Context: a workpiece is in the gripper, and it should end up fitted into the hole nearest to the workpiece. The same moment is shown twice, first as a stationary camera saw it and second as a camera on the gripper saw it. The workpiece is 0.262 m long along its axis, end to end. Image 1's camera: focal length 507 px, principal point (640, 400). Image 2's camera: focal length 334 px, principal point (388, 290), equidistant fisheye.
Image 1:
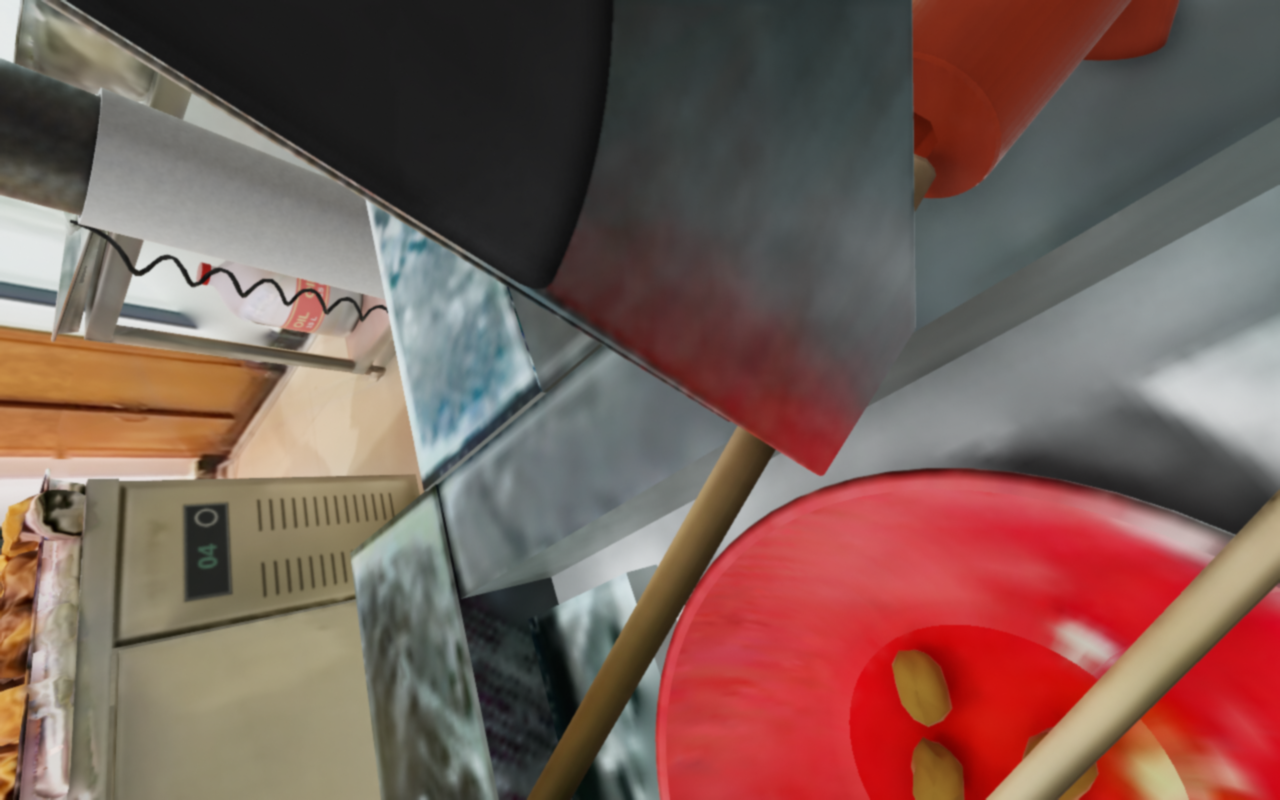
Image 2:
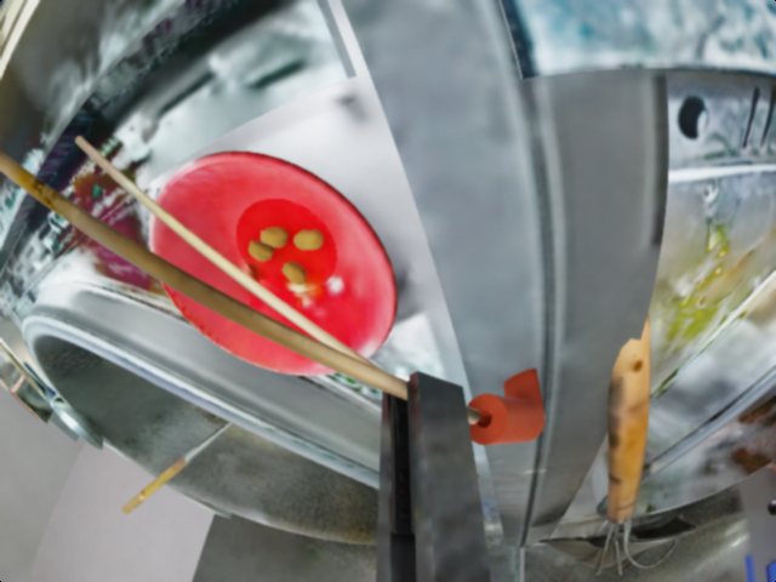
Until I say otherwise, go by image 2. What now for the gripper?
Tilt the workpiece's back end 11° down in the image and 9° towards the camera, pivoting on its leading end. Move the workpiece 3 mm towards the camera. Then push it straight in.
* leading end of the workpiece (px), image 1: (914, 162)
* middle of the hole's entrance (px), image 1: (908, 134)
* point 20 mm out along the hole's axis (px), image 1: (813, 250)
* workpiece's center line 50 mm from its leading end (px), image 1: (726, 488)
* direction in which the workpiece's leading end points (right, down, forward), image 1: [0.47, -0.87, -0.12]
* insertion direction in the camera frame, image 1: [0.64, -0.77, 0.03]
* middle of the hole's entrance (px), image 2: (484, 419)
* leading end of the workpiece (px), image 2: (475, 417)
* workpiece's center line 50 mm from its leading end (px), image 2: (379, 379)
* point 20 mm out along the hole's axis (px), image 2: (456, 417)
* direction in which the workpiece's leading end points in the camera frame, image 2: [0.79, 0.46, 0.40]
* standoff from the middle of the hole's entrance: 2 mm
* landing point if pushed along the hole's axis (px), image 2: (478, 417)
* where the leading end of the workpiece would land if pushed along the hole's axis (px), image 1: (926, 148)

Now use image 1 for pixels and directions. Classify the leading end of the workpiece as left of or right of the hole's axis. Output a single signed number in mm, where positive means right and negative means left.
3

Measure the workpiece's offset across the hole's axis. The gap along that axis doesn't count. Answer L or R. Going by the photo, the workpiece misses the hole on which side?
R
